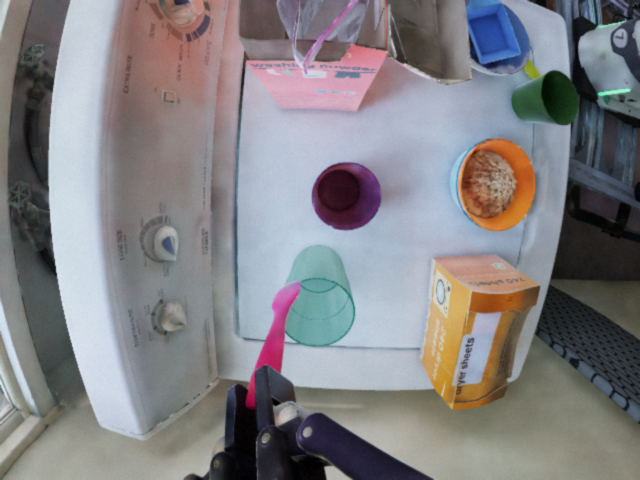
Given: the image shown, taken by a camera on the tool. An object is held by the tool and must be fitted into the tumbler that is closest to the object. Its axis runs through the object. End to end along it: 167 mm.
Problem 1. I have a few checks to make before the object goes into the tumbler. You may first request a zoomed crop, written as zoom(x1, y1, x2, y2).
zoom(170, 150, 440, 420)
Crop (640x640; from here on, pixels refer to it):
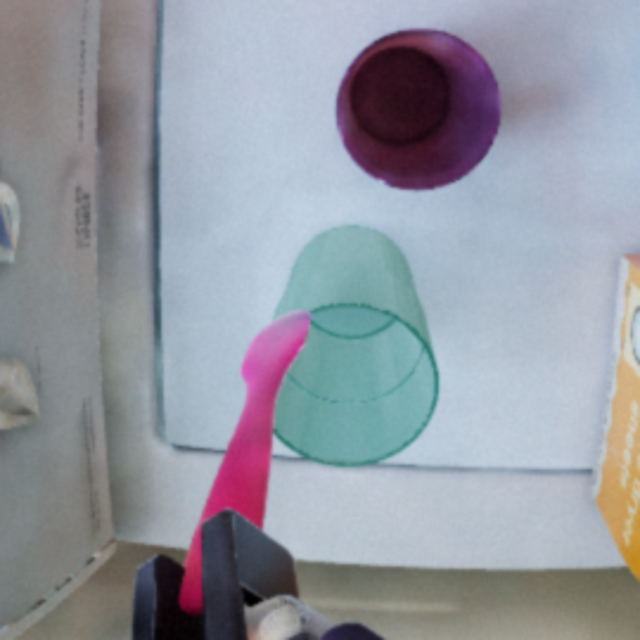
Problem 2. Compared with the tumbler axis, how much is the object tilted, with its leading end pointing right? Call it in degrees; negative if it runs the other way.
0
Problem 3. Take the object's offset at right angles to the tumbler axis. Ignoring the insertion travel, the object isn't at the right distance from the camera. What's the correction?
Move it farther from the camera.
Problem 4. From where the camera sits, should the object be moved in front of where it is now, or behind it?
behind
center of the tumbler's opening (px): (346, 388)
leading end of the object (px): (282, 319)
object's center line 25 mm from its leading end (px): (276, 343)
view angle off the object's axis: 21 degrees
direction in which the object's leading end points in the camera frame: [0.00, -0.21, 0.98]
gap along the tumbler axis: 1.14 cm
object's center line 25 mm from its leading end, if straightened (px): (275, 343)
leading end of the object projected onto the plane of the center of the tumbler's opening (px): (285, 309)
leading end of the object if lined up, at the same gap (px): (346, 401)
